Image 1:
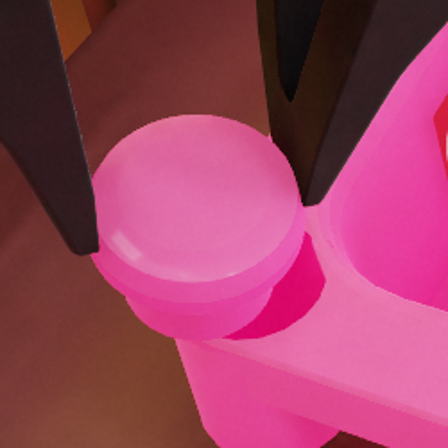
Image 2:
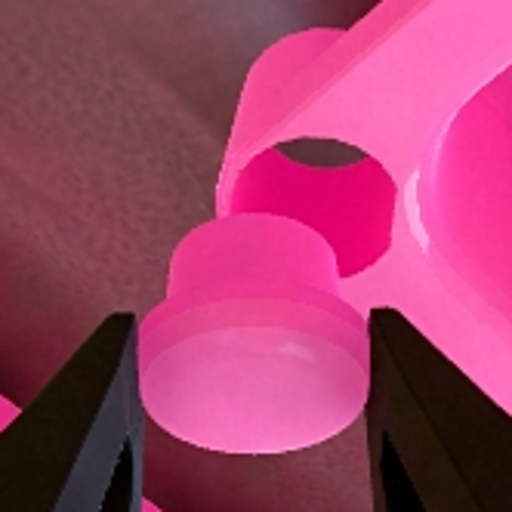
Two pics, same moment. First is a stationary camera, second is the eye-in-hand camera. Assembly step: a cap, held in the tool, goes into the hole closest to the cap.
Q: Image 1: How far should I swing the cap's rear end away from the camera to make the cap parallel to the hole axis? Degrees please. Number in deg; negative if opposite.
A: 11
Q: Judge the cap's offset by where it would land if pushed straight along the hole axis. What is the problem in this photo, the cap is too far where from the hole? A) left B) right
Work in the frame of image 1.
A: A
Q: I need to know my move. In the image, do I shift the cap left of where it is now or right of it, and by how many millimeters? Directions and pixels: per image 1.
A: Right of it, 7.4 mm
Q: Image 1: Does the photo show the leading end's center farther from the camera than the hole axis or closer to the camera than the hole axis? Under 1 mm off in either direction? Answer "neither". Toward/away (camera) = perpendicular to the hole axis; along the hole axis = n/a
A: closer
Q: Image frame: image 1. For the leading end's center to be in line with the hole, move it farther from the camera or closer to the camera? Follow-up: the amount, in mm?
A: 4.4 mm farther
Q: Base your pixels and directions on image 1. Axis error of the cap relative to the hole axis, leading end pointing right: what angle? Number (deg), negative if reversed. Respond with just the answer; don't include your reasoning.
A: -7
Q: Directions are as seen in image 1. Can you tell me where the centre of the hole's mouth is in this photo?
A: [251, 277]
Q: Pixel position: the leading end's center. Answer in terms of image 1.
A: [199, 273]
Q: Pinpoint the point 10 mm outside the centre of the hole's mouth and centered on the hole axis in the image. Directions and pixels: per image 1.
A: [241, 234]
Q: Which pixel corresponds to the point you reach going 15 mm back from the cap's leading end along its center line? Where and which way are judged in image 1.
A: [196, 215]
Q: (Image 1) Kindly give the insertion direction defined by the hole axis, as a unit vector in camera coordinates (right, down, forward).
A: [0.09, 0.71, 0.70]
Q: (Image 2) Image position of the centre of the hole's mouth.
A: [315, 212]
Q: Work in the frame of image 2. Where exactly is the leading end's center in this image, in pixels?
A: [253, 271]
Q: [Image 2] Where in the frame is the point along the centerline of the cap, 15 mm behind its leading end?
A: [254, 362]
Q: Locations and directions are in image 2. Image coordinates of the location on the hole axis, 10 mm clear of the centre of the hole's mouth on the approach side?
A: [311, 255]
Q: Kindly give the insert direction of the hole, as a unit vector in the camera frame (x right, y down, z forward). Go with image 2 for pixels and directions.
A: [0.09, -0.44, 0.89]
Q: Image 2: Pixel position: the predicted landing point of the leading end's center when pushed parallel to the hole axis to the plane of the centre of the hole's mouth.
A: [260, 232]
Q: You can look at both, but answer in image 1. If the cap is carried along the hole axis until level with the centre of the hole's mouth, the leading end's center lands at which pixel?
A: [209, 311]
